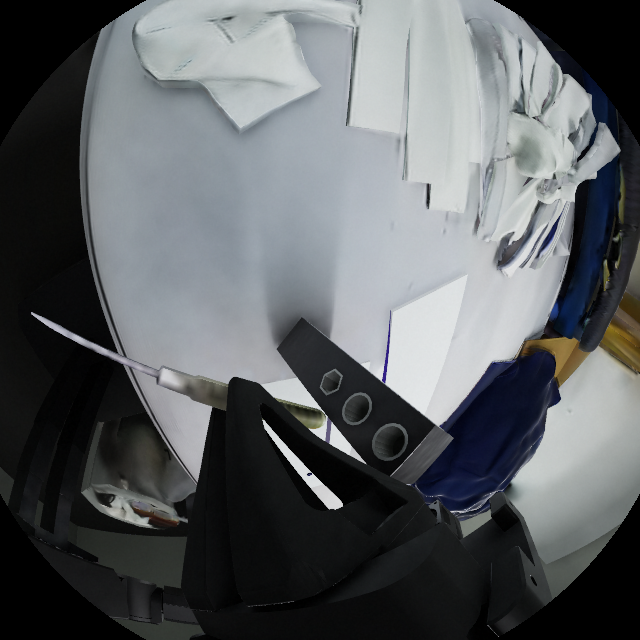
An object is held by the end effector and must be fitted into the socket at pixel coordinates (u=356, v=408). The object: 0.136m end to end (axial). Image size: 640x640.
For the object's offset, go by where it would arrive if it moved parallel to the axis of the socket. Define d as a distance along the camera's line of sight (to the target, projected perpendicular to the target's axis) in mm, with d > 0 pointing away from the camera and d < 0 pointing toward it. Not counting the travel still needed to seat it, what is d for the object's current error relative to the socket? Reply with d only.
13.8

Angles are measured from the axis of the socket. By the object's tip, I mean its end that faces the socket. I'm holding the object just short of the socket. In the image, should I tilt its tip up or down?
Down

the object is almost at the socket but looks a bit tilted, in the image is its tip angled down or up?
its tip is angled up.

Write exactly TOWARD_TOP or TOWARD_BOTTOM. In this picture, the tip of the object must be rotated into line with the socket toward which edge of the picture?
TOWARD_BOTTOM

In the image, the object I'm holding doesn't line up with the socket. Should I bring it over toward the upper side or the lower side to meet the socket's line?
upper

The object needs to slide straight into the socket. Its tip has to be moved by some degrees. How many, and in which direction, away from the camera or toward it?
5 degrees, toward the camera.

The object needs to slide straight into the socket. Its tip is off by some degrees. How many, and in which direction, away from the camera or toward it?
5 degrees, away from the camera.

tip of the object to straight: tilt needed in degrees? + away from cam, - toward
-5°
